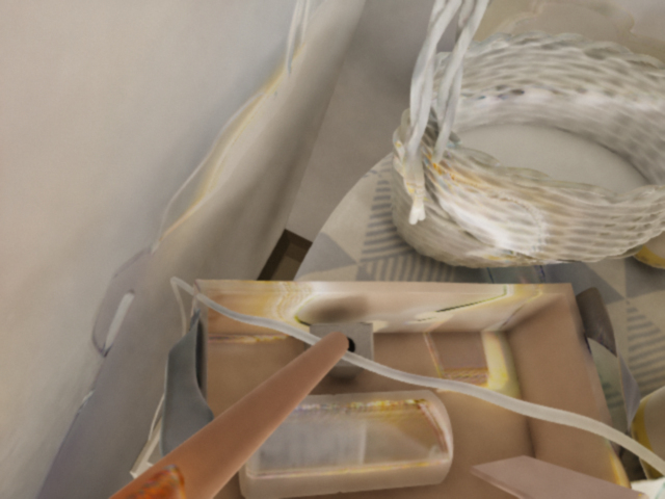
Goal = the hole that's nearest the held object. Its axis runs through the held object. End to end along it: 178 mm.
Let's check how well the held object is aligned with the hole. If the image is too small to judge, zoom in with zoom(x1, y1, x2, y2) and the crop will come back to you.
zoom(320, 280, 430, 390)
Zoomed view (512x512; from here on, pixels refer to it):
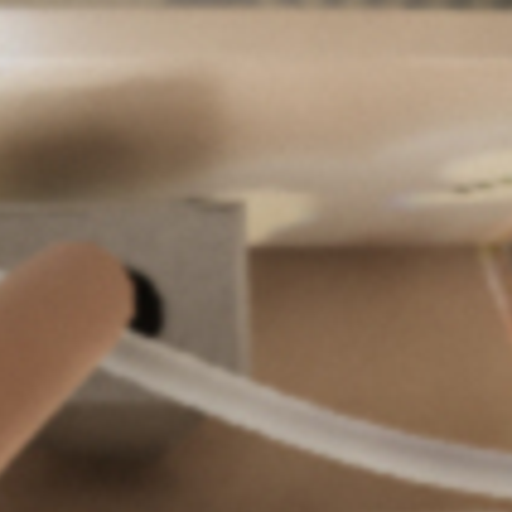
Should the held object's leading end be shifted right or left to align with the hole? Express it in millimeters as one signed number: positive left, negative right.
+6
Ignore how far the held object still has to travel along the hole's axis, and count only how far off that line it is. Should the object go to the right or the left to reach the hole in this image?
The left
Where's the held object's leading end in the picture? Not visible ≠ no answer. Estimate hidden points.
[75, 298]
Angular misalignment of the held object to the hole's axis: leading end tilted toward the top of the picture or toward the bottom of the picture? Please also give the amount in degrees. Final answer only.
up, 4 degrees
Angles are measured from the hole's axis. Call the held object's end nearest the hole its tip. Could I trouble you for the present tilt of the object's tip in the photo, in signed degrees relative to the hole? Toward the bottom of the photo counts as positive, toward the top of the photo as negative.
-4°
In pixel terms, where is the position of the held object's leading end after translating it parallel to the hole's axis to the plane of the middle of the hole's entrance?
[166, 234]
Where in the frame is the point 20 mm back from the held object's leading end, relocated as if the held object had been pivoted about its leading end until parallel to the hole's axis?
[42, 322]
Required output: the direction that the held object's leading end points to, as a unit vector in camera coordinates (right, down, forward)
[0.18, 0.00, 0.98]
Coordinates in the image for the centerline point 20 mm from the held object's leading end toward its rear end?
[26, 343]
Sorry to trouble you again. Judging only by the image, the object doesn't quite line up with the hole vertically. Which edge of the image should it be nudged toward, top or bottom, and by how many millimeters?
Bottom, 9 mm
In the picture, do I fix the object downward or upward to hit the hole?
Fix it downward in the picture.
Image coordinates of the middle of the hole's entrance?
[115, 313]
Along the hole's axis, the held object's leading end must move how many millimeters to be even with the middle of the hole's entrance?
Unclear from nearly end-on: roughly 70 to 101 mm. A look from the side would settle it.
